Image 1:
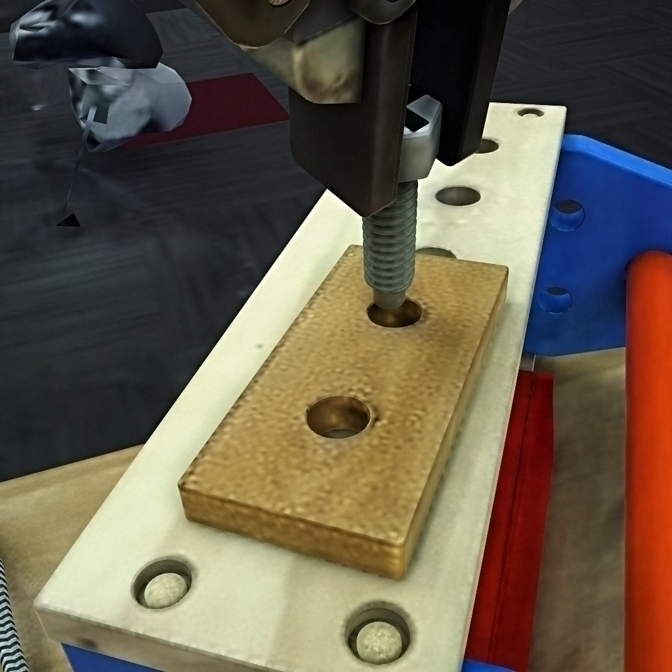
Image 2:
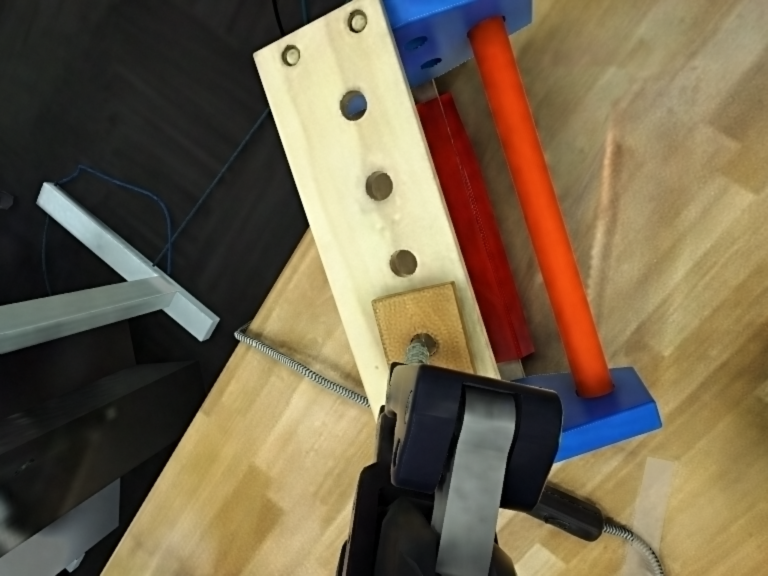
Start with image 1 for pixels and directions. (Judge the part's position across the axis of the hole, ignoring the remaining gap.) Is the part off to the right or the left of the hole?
It's off to the left.

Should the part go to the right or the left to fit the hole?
It should go to the right.

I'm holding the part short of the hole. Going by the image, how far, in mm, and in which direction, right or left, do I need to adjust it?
1.2 mm, right

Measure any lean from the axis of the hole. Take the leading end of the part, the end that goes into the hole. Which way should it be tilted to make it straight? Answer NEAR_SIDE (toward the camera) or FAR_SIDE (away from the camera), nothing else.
NEAR_SIDE

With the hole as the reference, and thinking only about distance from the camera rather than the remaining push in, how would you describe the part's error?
Further from the camera than the target

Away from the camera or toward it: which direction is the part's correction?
Toward the camera.
